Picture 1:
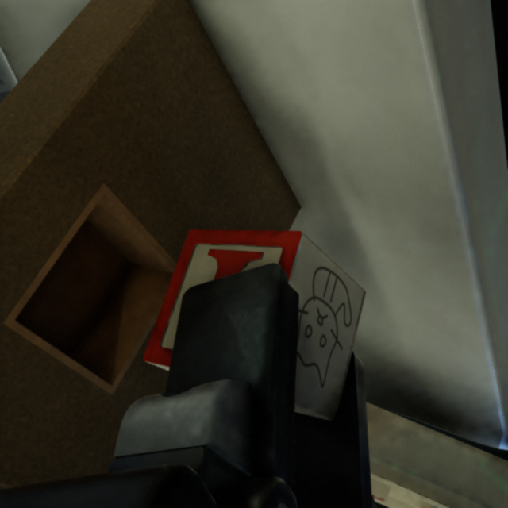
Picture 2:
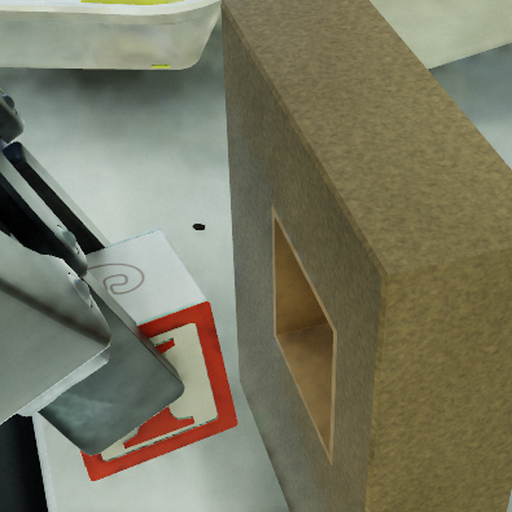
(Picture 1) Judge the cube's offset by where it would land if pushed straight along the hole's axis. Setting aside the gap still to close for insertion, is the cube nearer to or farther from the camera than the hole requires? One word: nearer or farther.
farther
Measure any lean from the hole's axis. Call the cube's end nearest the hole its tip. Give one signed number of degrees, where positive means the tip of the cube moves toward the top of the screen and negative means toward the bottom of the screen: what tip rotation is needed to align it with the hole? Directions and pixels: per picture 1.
6
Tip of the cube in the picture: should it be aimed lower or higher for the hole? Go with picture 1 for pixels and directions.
higher
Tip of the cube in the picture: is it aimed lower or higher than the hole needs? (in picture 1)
lower
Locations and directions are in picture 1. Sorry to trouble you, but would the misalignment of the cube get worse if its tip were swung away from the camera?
Yes
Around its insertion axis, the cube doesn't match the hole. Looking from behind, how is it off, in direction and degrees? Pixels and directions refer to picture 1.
Counter-clockwise by 10°
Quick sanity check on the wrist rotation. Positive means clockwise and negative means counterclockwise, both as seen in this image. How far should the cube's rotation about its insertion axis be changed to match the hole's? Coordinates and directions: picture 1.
10°
